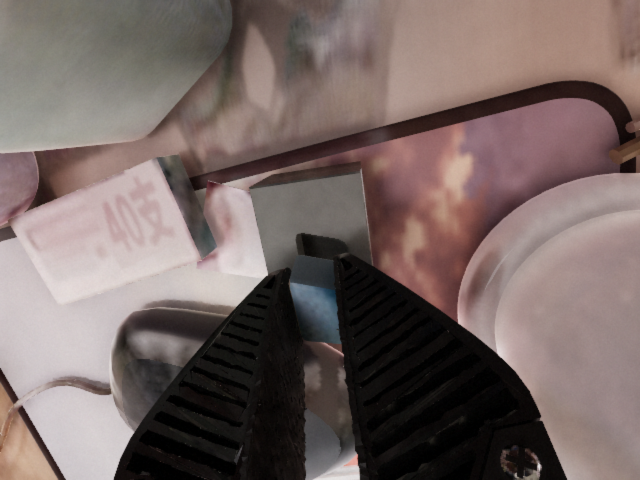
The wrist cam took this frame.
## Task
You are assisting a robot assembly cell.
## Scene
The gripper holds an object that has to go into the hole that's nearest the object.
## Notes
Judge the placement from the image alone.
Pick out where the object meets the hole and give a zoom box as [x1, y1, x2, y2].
[270, 190, 410, 330]
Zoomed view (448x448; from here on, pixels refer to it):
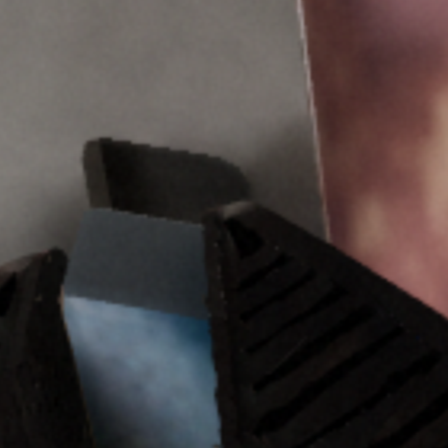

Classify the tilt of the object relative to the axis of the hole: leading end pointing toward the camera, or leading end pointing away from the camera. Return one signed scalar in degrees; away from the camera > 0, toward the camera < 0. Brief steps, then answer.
Leading end at (170, 295)
10 mm back along its center line: (162, 359)
If it were straight, that would be at (158, 347)
The difference has a component of 11.2 px away from the camera
At about 10.84 px/mm, that's 11.2 / 10.84 = 1.0 mm
Its rear end leans asin(1.0 / 10) = 6° that way, so its leading end points toward the camera
Answer: -6

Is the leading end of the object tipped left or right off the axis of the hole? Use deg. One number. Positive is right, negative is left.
-3
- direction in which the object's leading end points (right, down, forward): [0.08, -0.41, 0.91]
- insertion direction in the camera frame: [0.11, -0.31, 0.94]
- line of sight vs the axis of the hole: 23 deg
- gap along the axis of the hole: 10.9 mm
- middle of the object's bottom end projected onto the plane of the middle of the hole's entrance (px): (181, 249)
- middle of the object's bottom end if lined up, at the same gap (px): (170, 295)
